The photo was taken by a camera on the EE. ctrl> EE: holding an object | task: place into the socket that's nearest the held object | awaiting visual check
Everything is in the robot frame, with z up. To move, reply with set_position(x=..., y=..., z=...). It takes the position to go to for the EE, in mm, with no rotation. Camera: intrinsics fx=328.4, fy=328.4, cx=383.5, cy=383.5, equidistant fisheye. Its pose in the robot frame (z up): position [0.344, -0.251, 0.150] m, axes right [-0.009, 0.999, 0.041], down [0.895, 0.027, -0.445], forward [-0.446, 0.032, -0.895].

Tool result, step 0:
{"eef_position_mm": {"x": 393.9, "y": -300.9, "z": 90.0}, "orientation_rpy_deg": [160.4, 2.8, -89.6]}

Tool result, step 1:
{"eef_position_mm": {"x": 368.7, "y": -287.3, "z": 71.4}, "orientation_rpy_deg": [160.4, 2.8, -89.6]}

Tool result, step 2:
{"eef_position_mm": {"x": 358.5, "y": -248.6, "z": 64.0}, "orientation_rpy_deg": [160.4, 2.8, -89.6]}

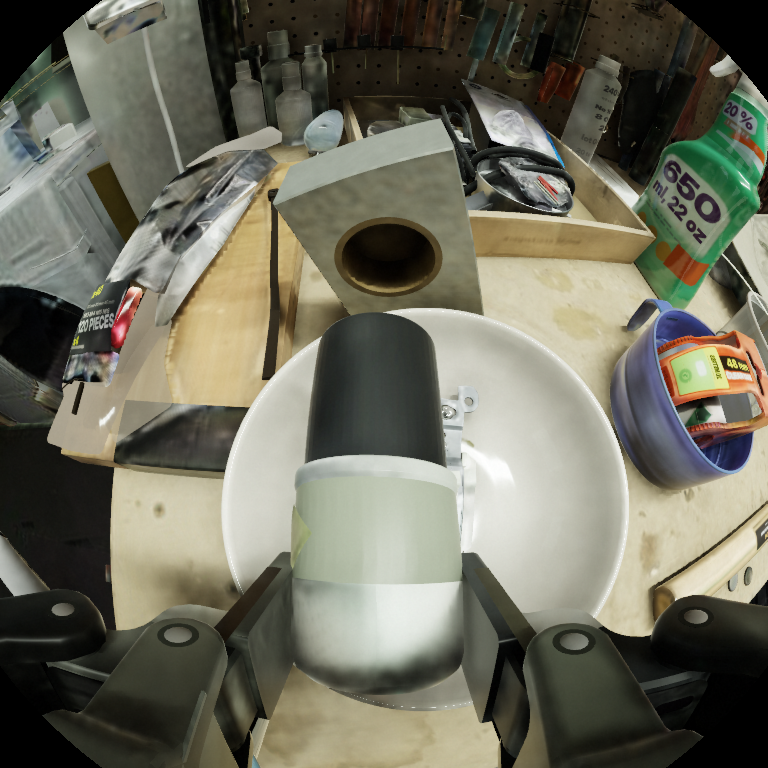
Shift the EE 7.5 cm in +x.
set_position(x=433.5, y=-248.6, z=64.0)
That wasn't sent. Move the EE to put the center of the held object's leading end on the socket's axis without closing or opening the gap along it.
set_position(x=358.4, y=-244.4, z=60.8)
